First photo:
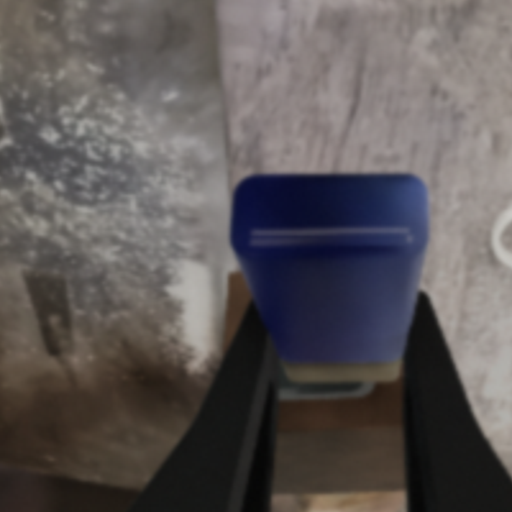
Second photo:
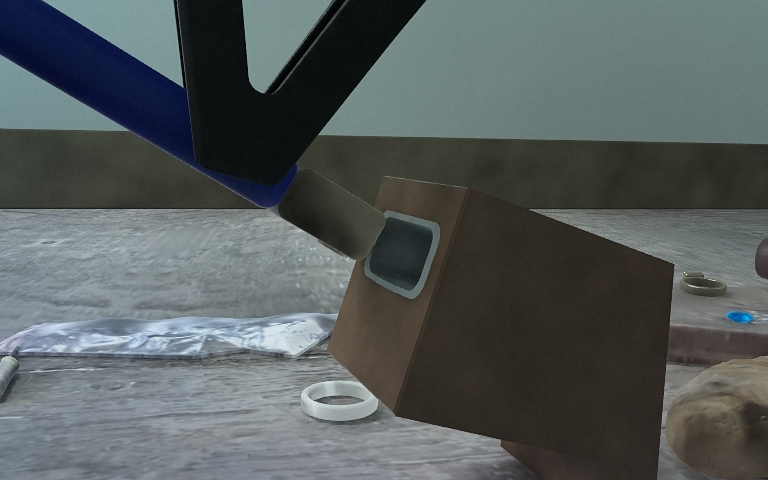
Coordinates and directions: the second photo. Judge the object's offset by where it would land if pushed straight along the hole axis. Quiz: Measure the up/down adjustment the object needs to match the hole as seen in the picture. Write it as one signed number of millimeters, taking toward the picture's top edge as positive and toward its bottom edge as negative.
-1 mm
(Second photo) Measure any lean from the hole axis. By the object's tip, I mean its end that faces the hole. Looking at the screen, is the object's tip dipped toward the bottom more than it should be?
Yes
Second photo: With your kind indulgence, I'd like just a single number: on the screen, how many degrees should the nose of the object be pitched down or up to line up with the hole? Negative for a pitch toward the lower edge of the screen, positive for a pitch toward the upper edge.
+13°
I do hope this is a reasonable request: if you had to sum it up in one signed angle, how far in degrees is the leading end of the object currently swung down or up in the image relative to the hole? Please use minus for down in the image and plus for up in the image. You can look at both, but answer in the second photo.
-13°
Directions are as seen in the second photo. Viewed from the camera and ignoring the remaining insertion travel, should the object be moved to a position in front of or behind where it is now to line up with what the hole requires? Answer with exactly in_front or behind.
in_front
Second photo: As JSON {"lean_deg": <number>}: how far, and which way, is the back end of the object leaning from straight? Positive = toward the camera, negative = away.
{"lean_deg": -5}
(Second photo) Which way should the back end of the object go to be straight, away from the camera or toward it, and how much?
Toward the camera, 5 degrees.
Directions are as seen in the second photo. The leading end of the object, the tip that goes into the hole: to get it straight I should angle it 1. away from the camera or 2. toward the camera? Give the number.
1
